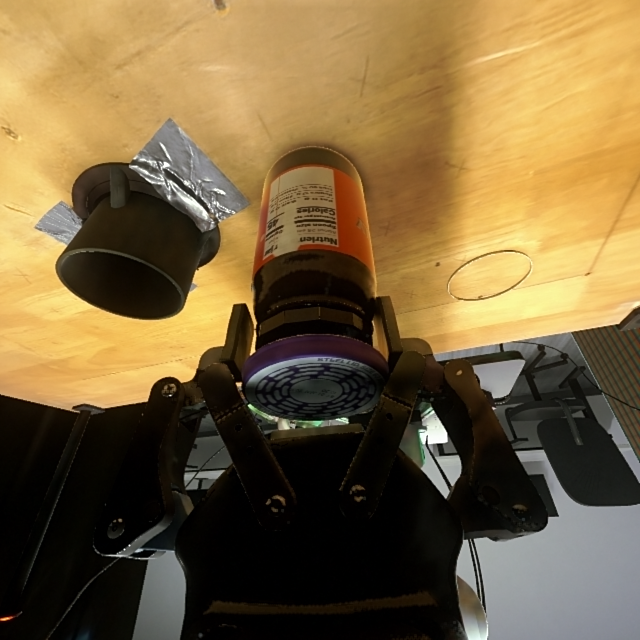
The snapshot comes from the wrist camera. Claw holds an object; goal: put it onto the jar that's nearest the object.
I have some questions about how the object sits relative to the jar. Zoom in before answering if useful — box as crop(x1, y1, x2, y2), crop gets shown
crop(250, 220, 510, 480)
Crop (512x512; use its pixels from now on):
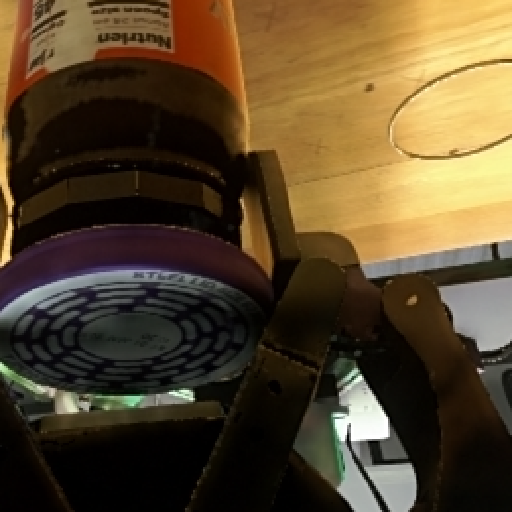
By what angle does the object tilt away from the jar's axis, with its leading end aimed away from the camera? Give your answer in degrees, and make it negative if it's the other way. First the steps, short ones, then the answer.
If it were straight, the object would be seen about 69° from end-on
It's seen about 61° from end-on
Its tail end leans 69 - 61 = 8° toward the camera, so its leading end points away from the camera
So: 8
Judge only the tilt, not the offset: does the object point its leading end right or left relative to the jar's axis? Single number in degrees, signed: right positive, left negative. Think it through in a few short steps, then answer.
Leading end at (129, 308)
10 mm back along its center line: (130, 348)
If it were straight, that would be at (129, 350)
The difference has a component of 0.6 px right
At about 4.42 px/mm, that's 0.6 / 4.42 = 0.1 mm
Its tail end leans asin(0.1 / 10) = 1° that way, so its leading end points left
So: -1
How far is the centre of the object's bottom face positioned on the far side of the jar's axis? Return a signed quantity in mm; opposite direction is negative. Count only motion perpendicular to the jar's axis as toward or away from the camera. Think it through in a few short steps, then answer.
Leading end at (129, 308), jar at (127, 258)
Gap along the axis ≈ 16.0 mm
Pushed straight on, it lands at (128, 247)
Its miss has a component of 10.3 px toward the camera
Scale that way ≈ 1.74 px/mm
Offset = 10.3 / 1.74 = 5.9 mm
So: -5.9
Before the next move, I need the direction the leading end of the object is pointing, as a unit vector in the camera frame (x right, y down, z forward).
[-0.04, -0.77, 0.64]
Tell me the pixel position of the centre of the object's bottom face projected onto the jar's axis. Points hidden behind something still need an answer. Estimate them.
(128, 317)
